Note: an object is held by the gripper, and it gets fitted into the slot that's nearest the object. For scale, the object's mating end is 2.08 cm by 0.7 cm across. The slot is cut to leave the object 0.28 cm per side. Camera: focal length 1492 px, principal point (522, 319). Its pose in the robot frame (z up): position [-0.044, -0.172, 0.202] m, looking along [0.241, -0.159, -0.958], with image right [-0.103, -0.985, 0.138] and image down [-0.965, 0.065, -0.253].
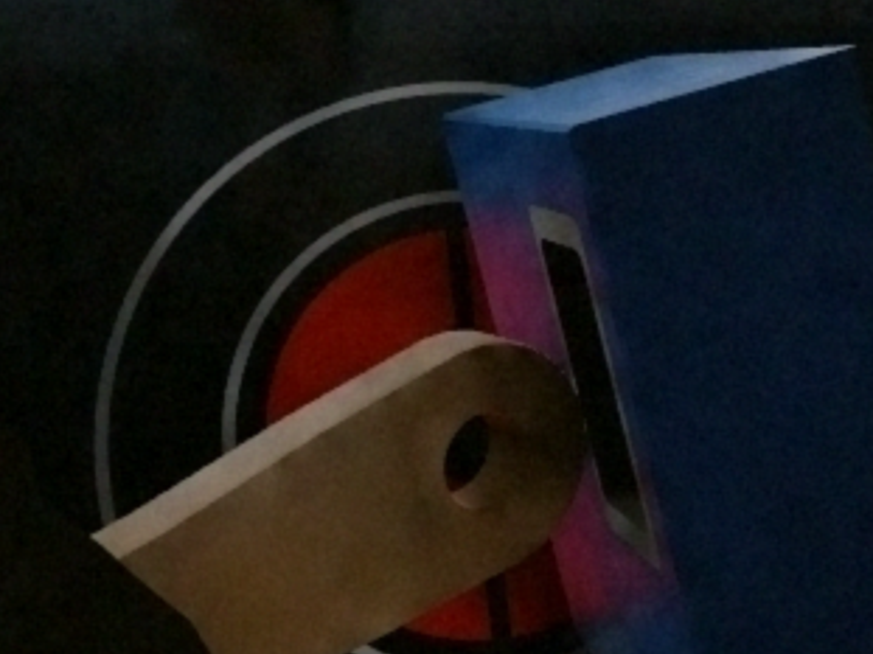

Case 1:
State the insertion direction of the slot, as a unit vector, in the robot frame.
[0.23, -0.97, 0.00]
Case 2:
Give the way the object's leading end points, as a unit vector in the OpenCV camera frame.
[0.78, -0.40, 0.48]
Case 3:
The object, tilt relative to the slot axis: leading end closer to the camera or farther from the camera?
farther
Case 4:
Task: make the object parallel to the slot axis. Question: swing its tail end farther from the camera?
yes
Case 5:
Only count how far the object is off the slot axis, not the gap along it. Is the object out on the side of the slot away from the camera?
Yes
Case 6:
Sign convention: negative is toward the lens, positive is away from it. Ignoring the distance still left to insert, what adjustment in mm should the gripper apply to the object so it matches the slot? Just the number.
-3
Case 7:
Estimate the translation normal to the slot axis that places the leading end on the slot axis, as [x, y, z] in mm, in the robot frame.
[0.3, 0.1, 2.6]
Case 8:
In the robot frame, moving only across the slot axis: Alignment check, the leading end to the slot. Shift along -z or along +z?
+z
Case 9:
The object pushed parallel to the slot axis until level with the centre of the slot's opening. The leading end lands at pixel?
(589, 393)
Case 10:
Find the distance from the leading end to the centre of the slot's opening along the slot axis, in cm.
0.3 cm
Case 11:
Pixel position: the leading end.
(561, 401)
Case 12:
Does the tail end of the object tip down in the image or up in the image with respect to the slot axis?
down
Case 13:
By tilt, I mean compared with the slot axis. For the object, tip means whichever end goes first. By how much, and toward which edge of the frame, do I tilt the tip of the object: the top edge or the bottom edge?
9° toward the bottom edge
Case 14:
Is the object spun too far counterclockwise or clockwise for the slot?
Clockwise
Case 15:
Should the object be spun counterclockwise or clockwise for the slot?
Counterclockwise
